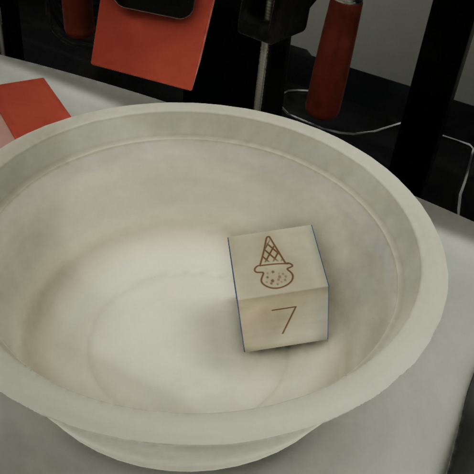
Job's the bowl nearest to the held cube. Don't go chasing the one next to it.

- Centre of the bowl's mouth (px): [195, 222]
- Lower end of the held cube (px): [149, 63]
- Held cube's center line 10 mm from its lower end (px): [155, 31]
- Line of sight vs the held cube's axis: 71°
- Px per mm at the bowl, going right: 3.2
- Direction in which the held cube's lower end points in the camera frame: [-0.26, 0.82, 0.50]
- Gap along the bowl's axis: 38 mm
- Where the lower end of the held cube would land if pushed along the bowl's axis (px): [149, 166]
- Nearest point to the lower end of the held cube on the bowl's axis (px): [200, 113]
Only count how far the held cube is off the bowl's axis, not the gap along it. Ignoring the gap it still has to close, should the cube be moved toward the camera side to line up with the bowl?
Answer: Yes
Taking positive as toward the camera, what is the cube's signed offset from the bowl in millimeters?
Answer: -30 mm
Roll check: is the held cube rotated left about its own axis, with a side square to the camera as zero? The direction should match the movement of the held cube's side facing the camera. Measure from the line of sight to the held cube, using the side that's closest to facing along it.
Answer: Yes
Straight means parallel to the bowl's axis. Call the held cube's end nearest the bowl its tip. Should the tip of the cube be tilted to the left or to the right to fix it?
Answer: The tip should be tilted to the right.
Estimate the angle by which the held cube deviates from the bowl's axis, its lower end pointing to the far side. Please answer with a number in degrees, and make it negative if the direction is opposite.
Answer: -7
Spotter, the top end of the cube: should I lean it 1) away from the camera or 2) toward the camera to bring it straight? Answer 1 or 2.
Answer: 2
